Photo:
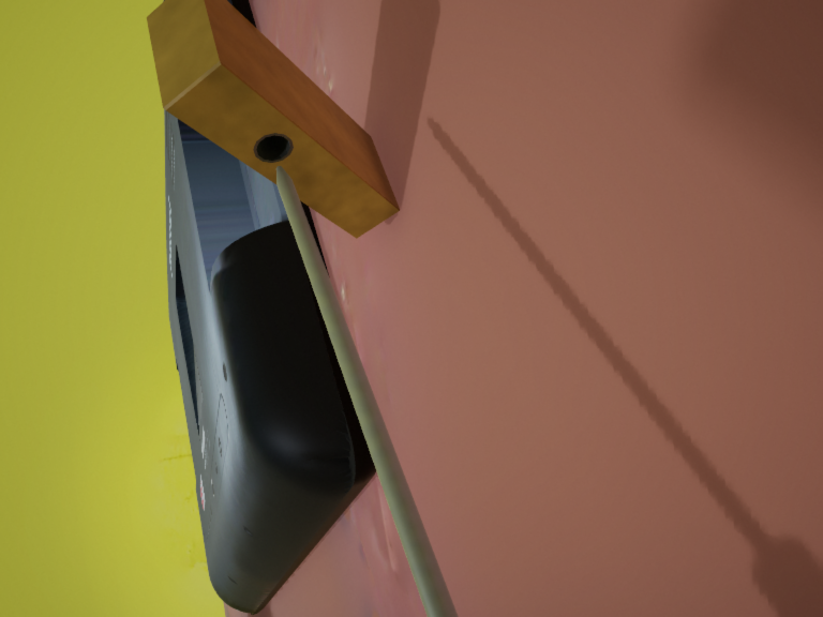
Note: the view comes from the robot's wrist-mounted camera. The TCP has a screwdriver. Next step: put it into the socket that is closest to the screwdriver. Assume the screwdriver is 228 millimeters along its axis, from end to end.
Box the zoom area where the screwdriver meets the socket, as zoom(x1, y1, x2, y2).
zoom(150, 60, 340, 250)
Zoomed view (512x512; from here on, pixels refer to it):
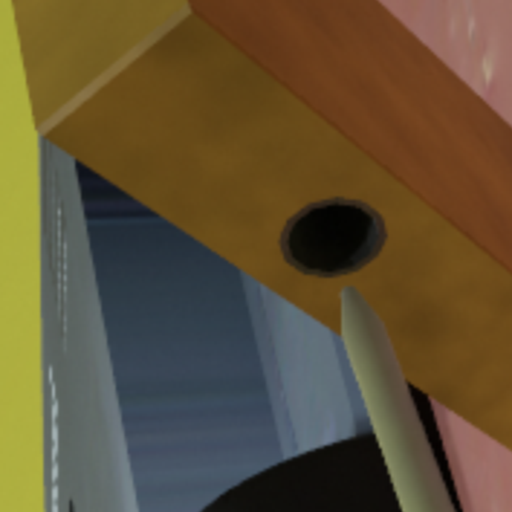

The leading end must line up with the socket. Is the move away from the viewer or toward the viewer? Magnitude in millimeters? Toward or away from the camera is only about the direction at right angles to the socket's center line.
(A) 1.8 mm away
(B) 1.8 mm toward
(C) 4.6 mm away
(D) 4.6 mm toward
A

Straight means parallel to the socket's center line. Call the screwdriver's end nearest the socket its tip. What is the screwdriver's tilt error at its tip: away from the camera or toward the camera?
The tip is off by 13° away from the camera.

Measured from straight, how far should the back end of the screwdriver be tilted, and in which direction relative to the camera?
13°, away from the camera

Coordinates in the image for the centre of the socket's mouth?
(333, 238)

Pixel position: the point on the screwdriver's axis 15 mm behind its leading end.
(381, 381)

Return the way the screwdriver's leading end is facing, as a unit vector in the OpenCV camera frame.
[-0.33, -0.69, 0.64]

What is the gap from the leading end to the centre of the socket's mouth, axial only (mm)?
9.1 mm

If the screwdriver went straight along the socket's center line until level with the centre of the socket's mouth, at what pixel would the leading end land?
(329, 226)
